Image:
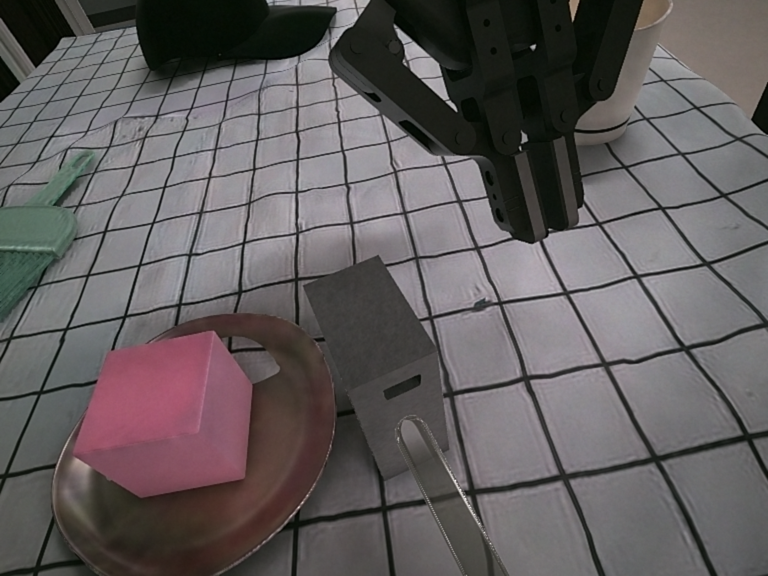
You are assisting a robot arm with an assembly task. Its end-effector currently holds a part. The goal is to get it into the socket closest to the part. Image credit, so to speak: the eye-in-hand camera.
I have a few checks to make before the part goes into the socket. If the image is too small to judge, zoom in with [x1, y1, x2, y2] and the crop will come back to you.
[290, 350, 510, 570]
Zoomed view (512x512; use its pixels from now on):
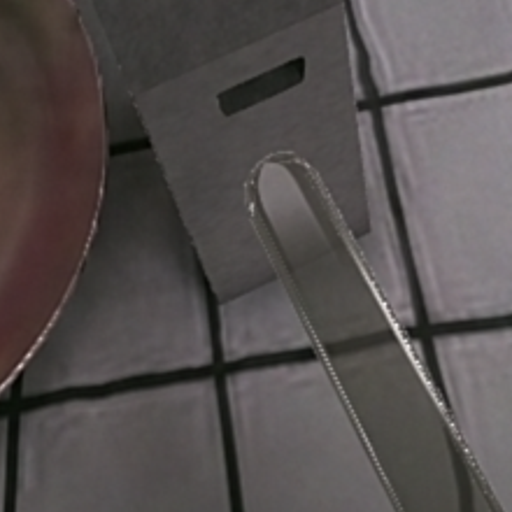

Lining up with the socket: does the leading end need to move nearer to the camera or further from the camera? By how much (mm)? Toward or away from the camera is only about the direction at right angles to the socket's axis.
9.1 mm further

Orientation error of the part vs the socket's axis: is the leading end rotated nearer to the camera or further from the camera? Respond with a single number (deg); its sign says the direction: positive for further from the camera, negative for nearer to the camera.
1.2

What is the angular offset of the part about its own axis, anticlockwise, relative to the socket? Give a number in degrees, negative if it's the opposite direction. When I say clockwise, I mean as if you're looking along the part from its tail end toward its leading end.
18.6

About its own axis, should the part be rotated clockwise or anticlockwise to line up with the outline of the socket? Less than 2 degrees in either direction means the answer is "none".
Clockwise

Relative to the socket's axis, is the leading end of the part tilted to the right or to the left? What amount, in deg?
1.3 degrees left

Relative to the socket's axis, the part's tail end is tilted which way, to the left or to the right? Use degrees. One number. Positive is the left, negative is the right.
-1.3
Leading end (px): x=267, y=161
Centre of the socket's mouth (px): x=262, y=87
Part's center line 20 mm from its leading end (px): x=338, y=297
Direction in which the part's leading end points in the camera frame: [-0.40, -0.62, 0.67]
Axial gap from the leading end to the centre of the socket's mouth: 15.4 mm
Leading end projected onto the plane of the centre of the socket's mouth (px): x=222, y=71
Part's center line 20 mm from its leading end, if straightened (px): x=335, y=300
